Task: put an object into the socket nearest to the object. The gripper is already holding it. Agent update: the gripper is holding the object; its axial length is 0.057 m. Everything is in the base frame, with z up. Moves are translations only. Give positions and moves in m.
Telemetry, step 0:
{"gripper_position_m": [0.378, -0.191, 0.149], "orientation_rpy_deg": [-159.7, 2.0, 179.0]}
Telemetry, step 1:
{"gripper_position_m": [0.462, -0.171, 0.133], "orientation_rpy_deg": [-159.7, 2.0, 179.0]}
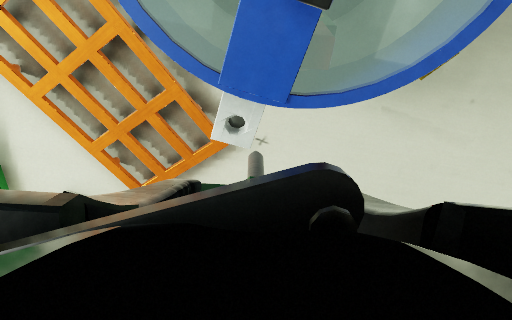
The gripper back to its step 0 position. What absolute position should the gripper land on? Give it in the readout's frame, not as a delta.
[0.378, -0.191, 0.149]
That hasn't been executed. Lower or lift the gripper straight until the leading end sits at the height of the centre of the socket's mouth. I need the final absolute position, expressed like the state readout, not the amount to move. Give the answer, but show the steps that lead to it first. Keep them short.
Now at [0.462, -0.171, 0.133]
Move by [0.000, 0.000, -0.013]
x: 0.462 + 0.000 = 0.462
y: -0.171 + 0.000 = -0.171
z: 0.133 - 0.013 = 0.120
=> [0.462, -0.171, 0.120]
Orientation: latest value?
[-159.7, 2.0, 179.0]
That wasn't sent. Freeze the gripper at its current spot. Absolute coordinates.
[0.462, -0.171, 0.133]
